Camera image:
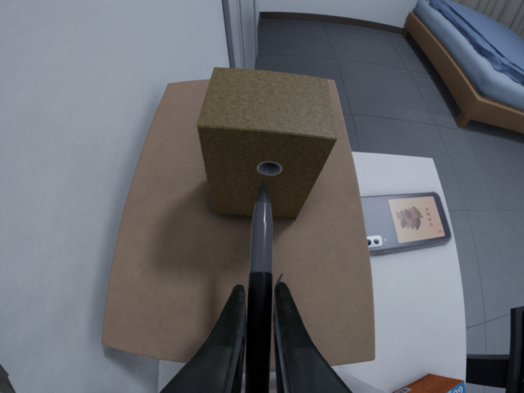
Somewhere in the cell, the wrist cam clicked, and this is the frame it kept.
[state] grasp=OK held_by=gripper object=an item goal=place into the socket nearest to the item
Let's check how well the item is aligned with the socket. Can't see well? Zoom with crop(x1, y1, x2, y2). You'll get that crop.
crop(180, 130, 300, 250)
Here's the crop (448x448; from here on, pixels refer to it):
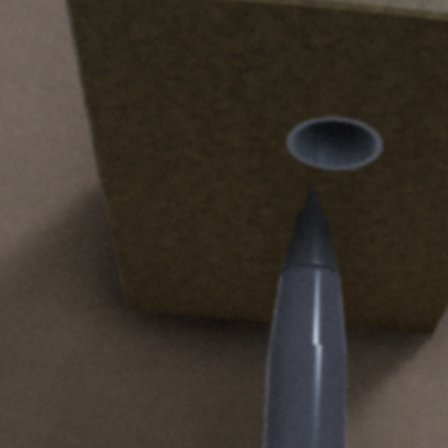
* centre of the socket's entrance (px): x=334, y=144
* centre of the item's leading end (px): x=312, y=189
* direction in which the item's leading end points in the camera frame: [0.03, -0.91, 0.42]
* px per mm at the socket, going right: 8.1
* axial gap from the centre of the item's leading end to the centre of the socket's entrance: 4.3 mm
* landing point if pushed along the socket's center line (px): x=314, y=160
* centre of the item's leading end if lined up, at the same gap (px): x=333, y=173
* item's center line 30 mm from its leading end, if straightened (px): x=299, y=419

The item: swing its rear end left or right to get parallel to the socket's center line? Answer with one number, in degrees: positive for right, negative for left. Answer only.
-1

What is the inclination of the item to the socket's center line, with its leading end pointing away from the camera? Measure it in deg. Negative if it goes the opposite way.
-3

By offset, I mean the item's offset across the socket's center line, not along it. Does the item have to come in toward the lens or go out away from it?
in

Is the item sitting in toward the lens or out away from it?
out
